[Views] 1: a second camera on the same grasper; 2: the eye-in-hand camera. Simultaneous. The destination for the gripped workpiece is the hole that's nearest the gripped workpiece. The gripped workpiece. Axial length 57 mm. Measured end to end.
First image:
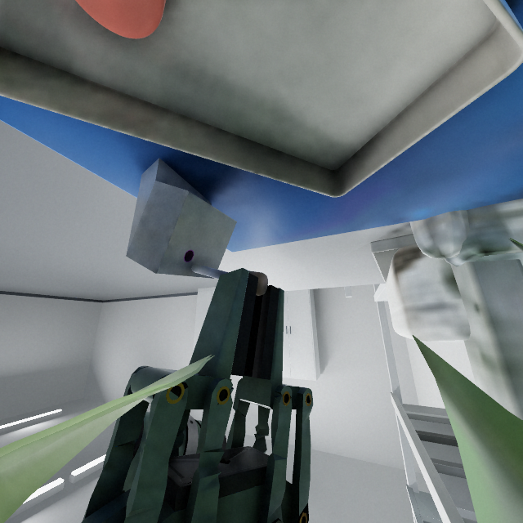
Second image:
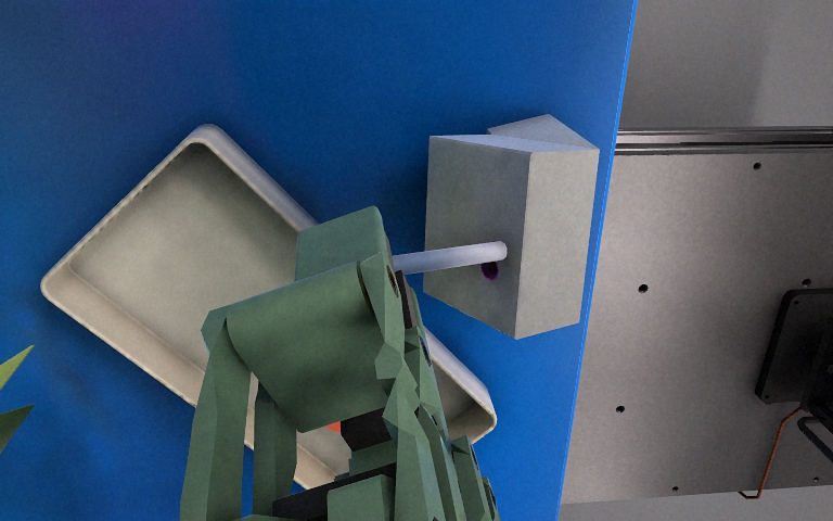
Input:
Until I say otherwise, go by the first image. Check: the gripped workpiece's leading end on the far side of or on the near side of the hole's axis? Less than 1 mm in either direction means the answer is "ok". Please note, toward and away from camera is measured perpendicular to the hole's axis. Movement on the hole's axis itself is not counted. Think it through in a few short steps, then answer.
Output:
The first image: leading end at [193, 267], hole at [189, 256]
The second image: leading end at [503, 250], hole at [489, 267]
Let g be the gap along the axis, d the offset away from the first image's camera, and s the offset downward in the first image
s ≈ 5.6 mm
In the first image it looks 6.7 mm out along the axis: 0.75 g + 0.66 d - 0.02 s = 6.7
In the second image it looks -5.4 mm out along the axis: 0.77 g - 0.35 d - 0.54 s = -5.4
Solving: g = 1.1 mm, d = 9.1 mm
So: far side

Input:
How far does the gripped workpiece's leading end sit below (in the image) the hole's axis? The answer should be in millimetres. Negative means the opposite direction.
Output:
+5.6

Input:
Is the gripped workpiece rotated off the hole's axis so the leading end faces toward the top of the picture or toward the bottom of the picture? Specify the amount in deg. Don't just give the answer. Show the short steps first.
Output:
Leading end at [193, 267]
50 mm back along its center line: [255, 281]
If it were straight, that would be at [252, 297]
The difference has a component of 15.9 px toward the top of the picture
At about 1.65 px/mm, that's 15.9 / 1.65 = 9.6 mm
Its back end leans asin(9.6 / 50) = 11° that way, so its leading end points toward the bottom of the picture
So: down, 11°

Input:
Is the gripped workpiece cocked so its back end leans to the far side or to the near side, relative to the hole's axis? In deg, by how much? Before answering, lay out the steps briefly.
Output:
If it were straight, the gripped workpiece would be seen about 51° from end-on
It's seen about 47° from end-on
Its back end leans 51 - 47 = 4° to the near side, so its leading end points to the far side
So: near side, 4°
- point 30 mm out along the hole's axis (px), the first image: [223, 272]
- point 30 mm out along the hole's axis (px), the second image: [413, 281]
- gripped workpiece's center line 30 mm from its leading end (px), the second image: [415, 261]
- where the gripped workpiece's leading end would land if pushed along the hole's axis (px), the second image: [506, 249]
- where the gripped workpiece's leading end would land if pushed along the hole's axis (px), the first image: [192, 267]
